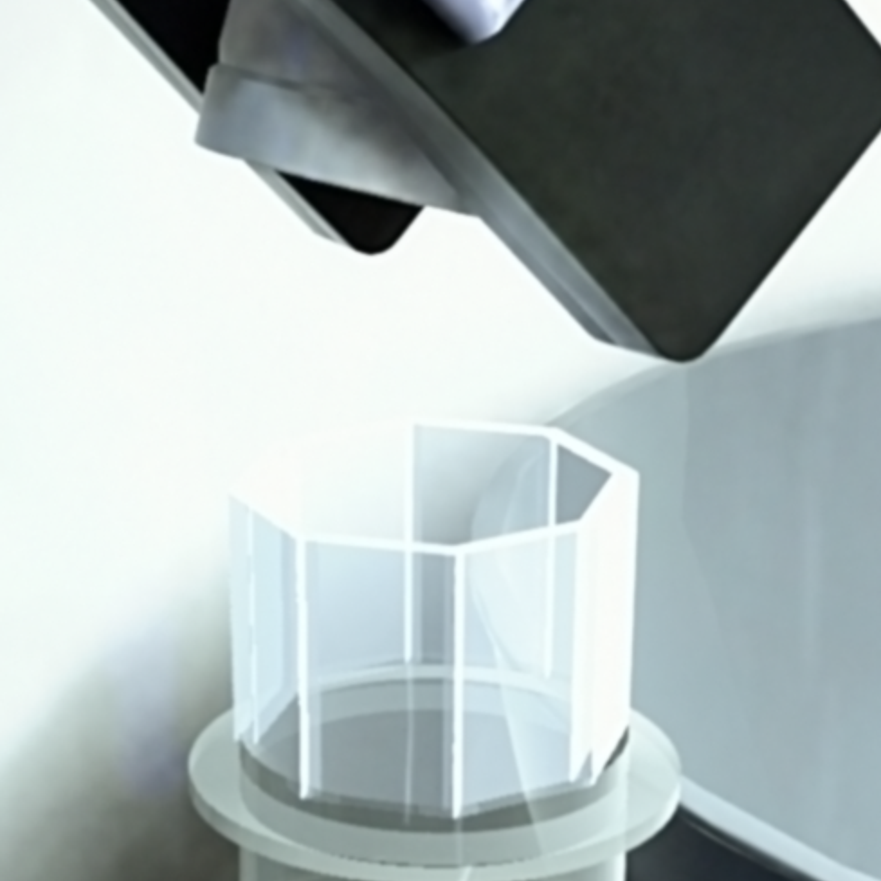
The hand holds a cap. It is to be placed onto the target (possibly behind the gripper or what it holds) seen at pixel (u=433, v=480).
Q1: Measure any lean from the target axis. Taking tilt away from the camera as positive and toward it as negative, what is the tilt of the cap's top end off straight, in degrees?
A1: +11°

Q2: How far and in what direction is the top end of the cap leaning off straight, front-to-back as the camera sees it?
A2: 11° away from the camera

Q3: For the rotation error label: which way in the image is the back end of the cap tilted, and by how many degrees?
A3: Right, 13°

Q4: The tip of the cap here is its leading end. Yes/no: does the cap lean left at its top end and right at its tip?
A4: no

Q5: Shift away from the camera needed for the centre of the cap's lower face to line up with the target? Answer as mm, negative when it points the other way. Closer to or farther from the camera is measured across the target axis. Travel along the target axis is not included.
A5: 0.2

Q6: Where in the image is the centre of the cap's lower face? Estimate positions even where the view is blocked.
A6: [442, 200]

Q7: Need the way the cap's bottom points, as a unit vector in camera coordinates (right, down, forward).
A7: [-0.21, 0.93, 0.29]

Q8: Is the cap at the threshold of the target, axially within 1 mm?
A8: No

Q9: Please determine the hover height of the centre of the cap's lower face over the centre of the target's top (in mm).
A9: 18.2 mm

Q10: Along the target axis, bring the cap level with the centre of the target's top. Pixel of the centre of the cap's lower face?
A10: [437, 481]
